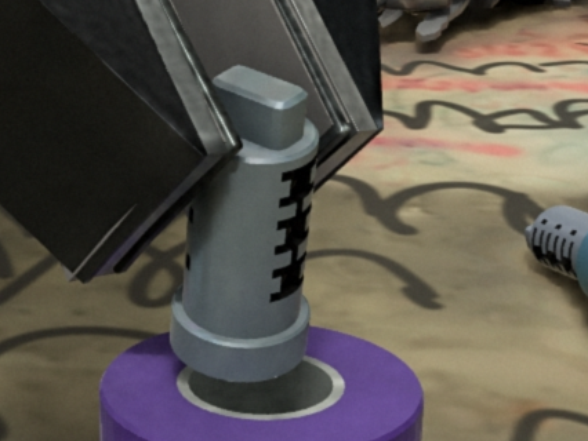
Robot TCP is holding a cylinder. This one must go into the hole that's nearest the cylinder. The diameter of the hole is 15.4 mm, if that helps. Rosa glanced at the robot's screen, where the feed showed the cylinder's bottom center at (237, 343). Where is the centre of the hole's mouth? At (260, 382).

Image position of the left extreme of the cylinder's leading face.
(169, 338)
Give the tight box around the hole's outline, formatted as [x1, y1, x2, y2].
[188, 353, 333, 414]
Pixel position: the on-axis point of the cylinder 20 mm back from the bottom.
(251, 181)
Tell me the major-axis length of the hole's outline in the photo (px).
145
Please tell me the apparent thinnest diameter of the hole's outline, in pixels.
61
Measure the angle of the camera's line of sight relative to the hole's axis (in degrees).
65.0
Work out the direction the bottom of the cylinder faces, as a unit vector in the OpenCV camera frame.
[-0.03, 0.83, 0.55]
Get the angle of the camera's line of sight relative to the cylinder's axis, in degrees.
54.1
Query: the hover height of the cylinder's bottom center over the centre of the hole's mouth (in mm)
4.0
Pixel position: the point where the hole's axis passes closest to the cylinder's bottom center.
(261, 348)
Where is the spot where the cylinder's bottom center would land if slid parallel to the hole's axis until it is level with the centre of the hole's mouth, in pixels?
(237, 376)
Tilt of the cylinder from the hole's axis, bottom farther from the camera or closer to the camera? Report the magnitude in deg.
12.3° farther
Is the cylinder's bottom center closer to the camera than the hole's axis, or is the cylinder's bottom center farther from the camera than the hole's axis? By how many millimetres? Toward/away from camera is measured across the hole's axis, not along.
1.3 mm farther
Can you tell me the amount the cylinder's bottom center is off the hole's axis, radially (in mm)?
2.8
